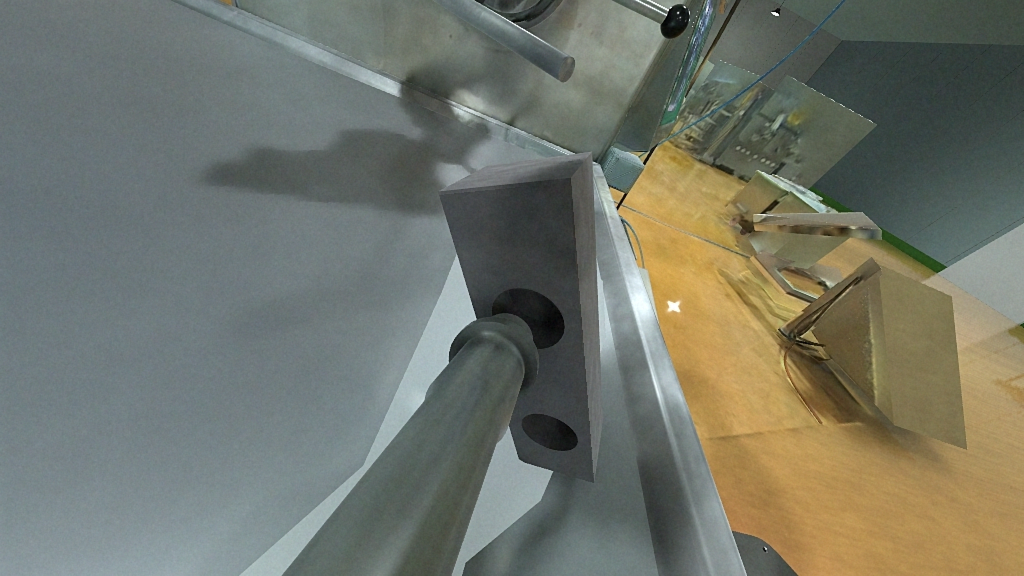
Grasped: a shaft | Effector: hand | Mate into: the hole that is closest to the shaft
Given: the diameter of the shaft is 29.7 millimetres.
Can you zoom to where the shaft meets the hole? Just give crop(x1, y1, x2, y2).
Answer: crop(290, 140, 710, 560)
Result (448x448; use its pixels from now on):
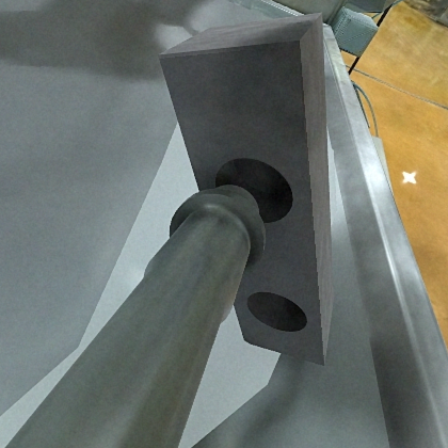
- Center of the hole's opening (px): (252, 192)
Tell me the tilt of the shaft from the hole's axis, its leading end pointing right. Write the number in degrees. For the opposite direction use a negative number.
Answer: -1
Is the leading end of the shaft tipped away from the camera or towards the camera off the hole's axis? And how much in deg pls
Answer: Away, 23°
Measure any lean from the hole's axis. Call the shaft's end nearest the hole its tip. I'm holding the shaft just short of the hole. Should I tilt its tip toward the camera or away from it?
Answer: Toward the camera.
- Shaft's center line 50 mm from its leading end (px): (183, 297)
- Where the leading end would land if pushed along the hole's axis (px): (238, 197)
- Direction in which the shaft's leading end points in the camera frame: [0.20, -0.23, 0.95]
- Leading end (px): (231, 211)
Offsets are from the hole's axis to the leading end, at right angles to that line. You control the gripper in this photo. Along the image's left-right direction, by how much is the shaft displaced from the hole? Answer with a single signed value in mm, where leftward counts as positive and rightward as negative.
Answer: +3.7 mm
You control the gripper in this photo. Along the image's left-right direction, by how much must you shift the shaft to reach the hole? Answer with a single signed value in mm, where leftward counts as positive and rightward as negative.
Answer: -3.7 mm
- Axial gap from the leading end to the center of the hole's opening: 8.0 mm
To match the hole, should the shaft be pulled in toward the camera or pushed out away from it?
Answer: Pulled in
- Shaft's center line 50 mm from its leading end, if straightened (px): (158, 342)
